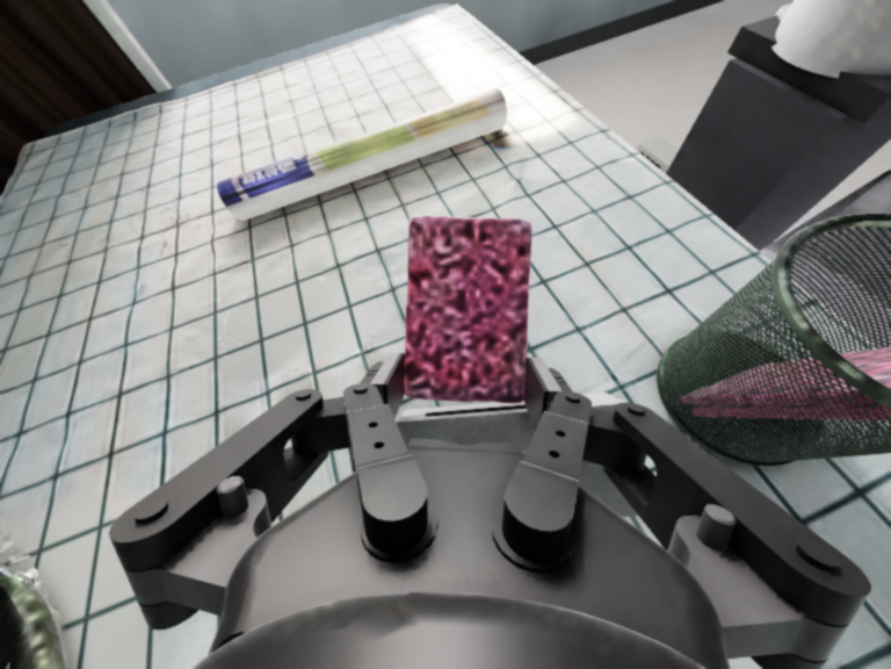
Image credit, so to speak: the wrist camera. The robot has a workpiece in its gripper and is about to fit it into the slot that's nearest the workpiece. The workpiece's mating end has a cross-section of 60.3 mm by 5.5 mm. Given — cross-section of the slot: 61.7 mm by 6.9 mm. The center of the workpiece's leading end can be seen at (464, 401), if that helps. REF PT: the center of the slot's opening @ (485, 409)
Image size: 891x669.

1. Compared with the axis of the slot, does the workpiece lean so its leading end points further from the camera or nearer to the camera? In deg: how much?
1.5° nearer
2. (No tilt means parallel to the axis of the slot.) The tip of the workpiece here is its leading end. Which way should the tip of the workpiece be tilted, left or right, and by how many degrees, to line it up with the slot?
Right, 7.4 degrees
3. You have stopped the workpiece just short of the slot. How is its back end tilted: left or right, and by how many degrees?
Right, 7.4°
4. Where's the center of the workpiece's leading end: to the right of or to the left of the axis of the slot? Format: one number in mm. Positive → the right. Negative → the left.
-10.2
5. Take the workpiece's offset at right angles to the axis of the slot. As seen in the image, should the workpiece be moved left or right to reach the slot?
Right
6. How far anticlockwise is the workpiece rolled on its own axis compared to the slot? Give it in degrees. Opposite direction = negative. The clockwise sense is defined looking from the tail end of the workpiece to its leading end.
1.1
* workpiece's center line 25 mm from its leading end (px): (465, 351)
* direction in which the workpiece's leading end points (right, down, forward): [-0.03, 1.00, 0.00]
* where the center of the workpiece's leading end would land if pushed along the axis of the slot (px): (465, 412)
